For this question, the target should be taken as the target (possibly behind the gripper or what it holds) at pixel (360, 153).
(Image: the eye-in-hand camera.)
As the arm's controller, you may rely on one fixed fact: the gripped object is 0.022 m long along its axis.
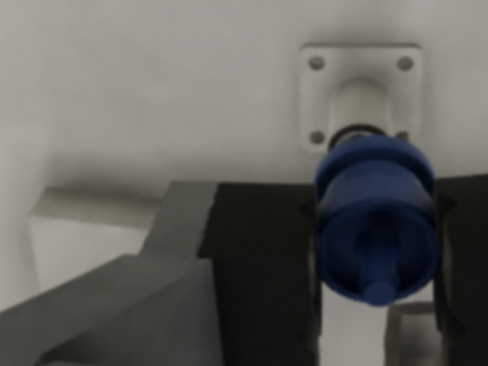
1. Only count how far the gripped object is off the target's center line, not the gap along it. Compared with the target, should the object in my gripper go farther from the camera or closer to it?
It should go farther from the camera.
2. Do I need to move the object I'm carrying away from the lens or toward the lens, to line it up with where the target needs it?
I need to move it away from the lens.
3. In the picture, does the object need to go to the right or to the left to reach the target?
It needs to go to the left.
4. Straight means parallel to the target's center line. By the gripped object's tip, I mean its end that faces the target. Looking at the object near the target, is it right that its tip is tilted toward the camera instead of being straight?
No
